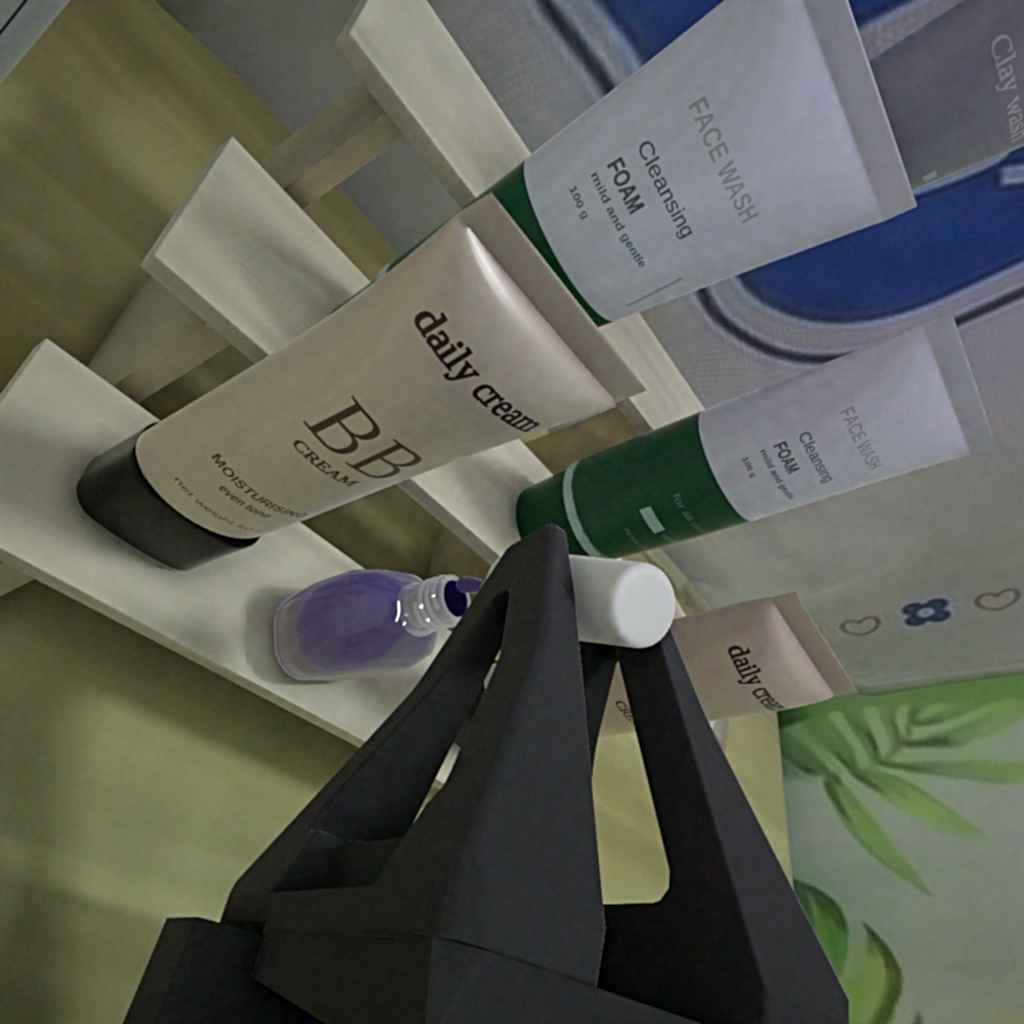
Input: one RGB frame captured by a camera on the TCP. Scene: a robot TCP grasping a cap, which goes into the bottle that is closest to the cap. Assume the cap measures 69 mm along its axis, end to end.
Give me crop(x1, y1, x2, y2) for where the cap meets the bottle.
crop(410, 530, 520, 640)
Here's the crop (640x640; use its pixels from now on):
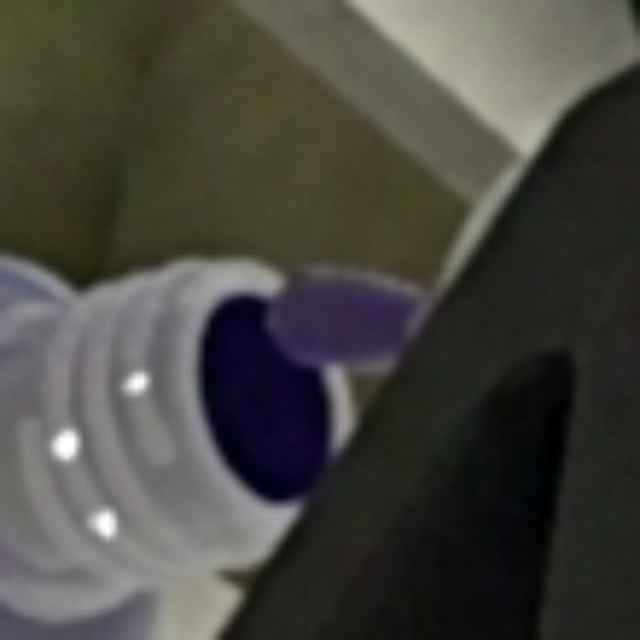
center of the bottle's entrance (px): [268, 397]
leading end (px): [298, 314]
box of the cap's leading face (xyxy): [255, 267, 341, 362]
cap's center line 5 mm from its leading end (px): [353, 321]
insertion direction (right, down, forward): [-0.81, 0.28, 0.52]
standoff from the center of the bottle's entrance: 3 mm
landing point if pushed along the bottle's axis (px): [248, 329]
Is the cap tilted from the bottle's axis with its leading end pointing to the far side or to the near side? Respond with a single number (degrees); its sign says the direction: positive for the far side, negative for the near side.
29.3
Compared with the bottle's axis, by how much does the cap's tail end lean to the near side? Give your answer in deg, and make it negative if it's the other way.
29.3
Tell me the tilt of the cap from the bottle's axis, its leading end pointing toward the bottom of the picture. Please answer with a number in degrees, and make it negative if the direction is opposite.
-10.4
